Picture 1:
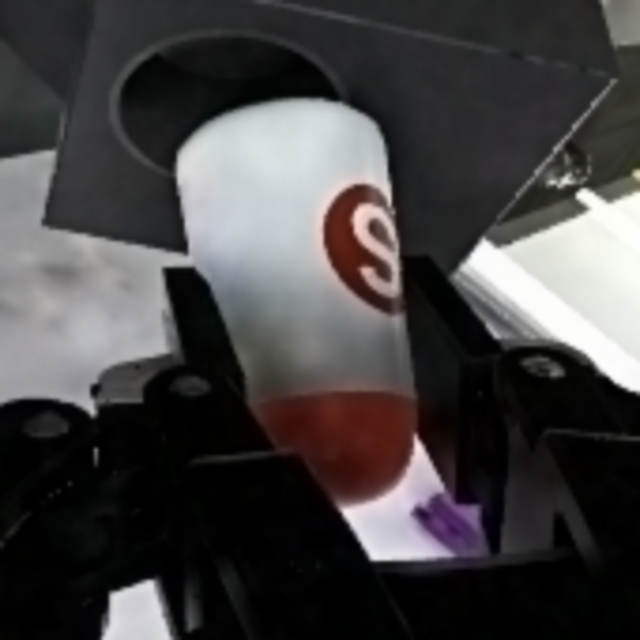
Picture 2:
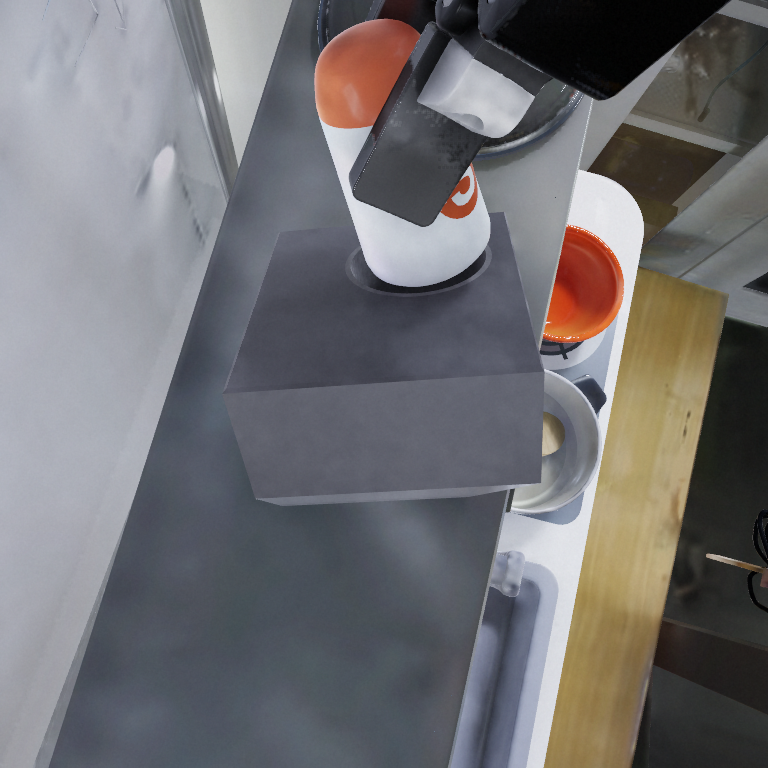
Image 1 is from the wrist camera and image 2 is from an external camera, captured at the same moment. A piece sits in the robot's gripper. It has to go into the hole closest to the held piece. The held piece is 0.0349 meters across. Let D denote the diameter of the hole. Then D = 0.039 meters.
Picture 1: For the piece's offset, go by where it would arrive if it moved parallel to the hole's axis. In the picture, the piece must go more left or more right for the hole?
More left

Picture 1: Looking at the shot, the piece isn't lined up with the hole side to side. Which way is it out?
Right

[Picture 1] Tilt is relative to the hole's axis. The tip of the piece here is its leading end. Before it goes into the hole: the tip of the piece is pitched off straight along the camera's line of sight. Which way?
Toward the lens

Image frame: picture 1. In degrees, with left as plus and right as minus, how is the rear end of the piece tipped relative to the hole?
-8°

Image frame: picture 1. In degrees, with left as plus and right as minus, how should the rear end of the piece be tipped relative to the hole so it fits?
+8°

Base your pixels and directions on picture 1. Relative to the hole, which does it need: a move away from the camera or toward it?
away

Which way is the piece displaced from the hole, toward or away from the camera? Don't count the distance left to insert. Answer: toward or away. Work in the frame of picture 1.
toward

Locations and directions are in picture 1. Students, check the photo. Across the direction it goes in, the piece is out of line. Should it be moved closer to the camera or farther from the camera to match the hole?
Farther
